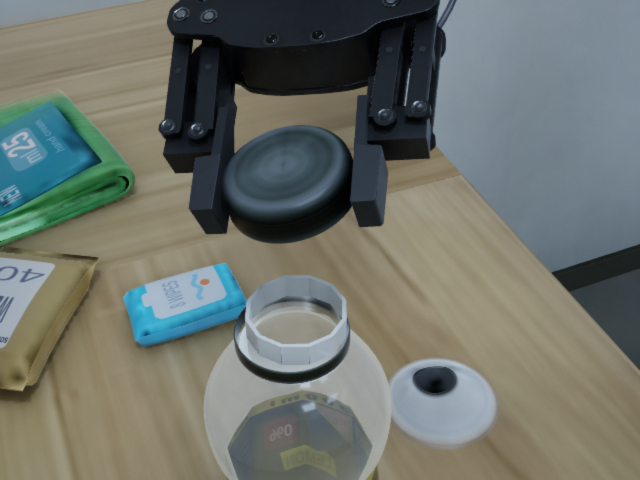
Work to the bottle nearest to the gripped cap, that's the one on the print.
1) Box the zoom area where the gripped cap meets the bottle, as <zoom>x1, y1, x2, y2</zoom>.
<zoom>110, 70, 410, 370</zoom>
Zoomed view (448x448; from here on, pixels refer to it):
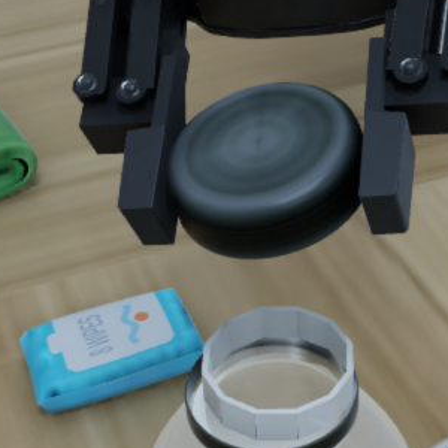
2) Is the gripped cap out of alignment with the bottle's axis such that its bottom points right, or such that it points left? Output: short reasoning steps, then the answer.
Bottom at (274, 186)
10 mm back along its center line: (262, 151)
If it were straight, that would be at (272, 147)
The difference has a component of 10.9 px left
At about 4.95 px/mm, that's 10.9 / 4.95 = 2.2 mm
Its top leans asin(2.2 / 10) = 13° that way, so its bottom points right
Answer: Right
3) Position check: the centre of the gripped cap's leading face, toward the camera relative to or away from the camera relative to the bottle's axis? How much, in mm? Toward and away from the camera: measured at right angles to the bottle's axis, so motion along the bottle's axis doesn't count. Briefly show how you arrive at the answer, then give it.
Bottom at (274, 186), bottle at (277, 357)
Gap along the axis ≈ 47.4 mm
Pushed straight on, it lands at (280, 349)
Its miss has a component of 8.2 px away from the camera
Scale that way ≈ 3.06 px/mm
Offset = 8.2 / 3.06 = 2.7 mm
Answer: 2.7 mm away
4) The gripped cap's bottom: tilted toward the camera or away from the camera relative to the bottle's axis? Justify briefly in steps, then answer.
Bottom at (274, 186)
10 mm back along its center line: (262, 151)
If it were straight, that would be at (272, 147)
The difference has a component of 2.6 px toward the camera
At about 2.9 px/mm, that's 2.6 / 2.9 = 0.9 mm
Its top leans asin(0.9 / 10) = 5° that way, so its bottom points away from the camera
Answer: Away
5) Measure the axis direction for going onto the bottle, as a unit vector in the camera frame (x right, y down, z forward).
[0.01, 0.76, 0.65]
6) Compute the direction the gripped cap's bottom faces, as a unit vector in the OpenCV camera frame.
[0.23, 0.67, 0.71]
